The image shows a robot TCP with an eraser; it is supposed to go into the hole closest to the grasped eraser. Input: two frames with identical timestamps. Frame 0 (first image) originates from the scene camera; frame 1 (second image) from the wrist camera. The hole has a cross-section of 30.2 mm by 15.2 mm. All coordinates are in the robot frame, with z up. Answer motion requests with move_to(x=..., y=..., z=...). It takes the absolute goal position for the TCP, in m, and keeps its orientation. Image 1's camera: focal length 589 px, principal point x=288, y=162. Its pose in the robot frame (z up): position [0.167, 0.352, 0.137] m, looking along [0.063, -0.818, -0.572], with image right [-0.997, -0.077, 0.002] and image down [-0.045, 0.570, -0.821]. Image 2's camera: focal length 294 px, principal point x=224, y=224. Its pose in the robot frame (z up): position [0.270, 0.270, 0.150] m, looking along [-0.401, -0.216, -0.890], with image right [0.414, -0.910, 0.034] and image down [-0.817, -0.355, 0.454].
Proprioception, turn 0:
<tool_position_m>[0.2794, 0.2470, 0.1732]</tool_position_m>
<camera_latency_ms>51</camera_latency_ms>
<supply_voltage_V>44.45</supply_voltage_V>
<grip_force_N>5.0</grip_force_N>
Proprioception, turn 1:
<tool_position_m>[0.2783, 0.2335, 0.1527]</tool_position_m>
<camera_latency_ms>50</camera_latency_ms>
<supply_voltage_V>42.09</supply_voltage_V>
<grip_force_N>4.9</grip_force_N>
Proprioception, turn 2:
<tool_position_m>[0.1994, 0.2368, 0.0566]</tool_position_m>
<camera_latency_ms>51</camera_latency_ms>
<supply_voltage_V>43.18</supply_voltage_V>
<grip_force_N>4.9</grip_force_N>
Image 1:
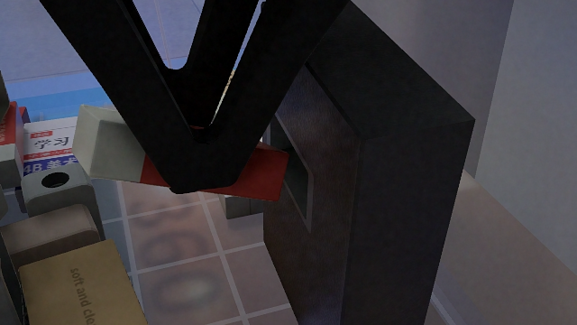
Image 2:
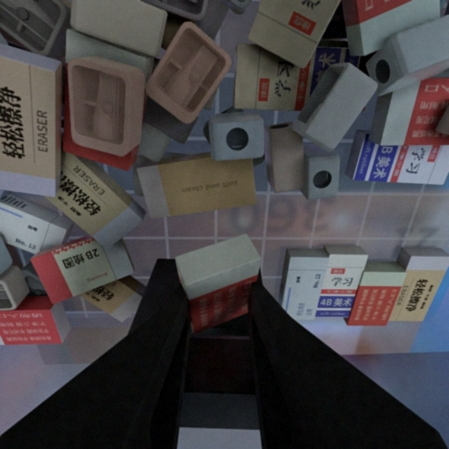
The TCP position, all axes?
[0.1994, 0.2368, 0.0566]
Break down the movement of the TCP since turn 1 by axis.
[-0.0789, 0.0033, -0.0961]
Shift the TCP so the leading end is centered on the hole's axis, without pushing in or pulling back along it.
move_to(x=0.1995, y=0.2366, z=0.0565)
